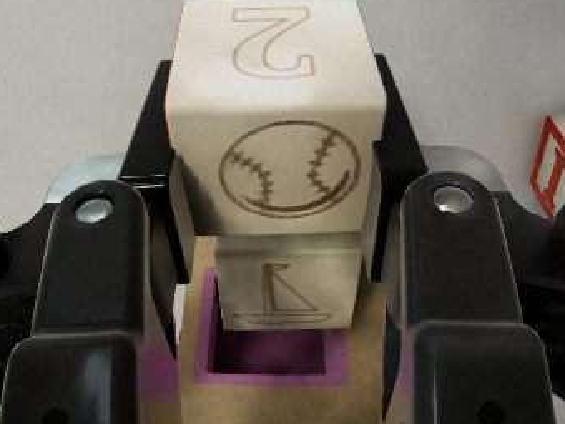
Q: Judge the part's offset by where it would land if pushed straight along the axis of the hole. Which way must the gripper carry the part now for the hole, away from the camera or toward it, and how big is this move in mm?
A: Away from the camera, 2.4 mm.

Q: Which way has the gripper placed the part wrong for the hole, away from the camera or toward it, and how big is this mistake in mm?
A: Toward the camera, 2.4 mm.

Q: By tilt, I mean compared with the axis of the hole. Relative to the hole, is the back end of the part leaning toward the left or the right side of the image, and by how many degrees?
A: Toward the left side, 2 degrees

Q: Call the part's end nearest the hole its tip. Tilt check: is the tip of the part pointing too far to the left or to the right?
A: right

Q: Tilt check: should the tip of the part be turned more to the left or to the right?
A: left

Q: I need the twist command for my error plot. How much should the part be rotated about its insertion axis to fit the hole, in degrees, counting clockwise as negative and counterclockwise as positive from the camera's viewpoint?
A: -2°

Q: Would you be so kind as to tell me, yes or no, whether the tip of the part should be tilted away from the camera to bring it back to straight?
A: No

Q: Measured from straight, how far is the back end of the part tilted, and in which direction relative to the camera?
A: 7°, toward the camera

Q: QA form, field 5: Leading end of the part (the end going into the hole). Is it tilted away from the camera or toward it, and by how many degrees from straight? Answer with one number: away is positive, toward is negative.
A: 7°
